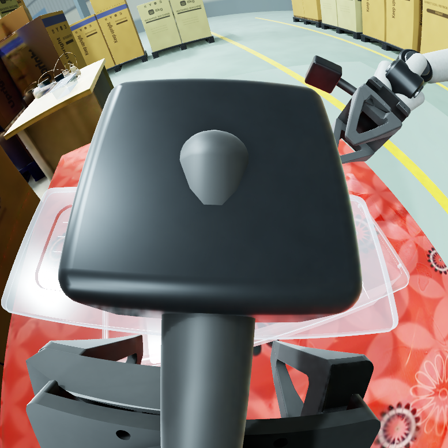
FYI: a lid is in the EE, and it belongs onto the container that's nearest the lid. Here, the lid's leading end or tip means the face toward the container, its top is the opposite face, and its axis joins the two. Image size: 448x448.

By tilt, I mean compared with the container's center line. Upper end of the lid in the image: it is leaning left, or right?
right
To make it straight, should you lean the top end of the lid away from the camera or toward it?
away
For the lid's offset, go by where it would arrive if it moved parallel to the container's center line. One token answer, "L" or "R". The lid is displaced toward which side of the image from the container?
L
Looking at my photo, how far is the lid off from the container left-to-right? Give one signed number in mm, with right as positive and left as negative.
-33 mm
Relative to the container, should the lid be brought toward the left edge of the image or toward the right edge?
It should be brought toward the right edge.
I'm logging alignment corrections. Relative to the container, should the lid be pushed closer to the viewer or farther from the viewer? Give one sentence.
It should be pushed farther from the viewer.
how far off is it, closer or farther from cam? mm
closer, 3 mm
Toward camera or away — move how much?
3 mm away from the camera.
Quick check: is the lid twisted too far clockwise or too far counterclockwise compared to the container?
clockwise
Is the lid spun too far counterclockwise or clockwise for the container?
Clockwise
